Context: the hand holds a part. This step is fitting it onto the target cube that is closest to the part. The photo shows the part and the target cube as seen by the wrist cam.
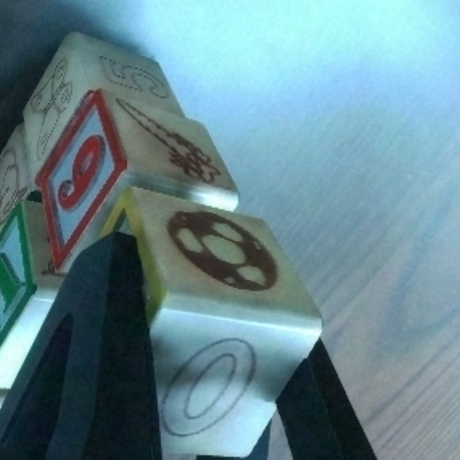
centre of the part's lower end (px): (163, 262)
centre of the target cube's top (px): (152, 236)
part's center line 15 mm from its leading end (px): (184, 318)
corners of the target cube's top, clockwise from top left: (125, 166), (243, 199), (175, 295), (55, 274)
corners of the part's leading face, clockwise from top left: (126, 180), (261, 215), (196, 332), (60, 311)
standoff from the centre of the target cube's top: 11 mm
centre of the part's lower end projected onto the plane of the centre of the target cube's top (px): (149, 222)
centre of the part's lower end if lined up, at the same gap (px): (166, 276)
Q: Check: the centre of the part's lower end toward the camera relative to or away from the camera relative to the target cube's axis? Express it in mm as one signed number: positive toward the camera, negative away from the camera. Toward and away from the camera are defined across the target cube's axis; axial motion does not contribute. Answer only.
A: 4
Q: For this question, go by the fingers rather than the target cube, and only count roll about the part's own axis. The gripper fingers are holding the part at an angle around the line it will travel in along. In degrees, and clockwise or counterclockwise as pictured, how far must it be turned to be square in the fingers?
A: 4 degrees, clockwise
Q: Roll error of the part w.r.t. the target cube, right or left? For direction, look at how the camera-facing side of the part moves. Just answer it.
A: left
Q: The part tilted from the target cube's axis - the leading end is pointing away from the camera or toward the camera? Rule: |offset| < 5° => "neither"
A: away
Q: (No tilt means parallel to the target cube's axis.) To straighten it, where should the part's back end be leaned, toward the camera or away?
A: It should be leaned away from the camera.
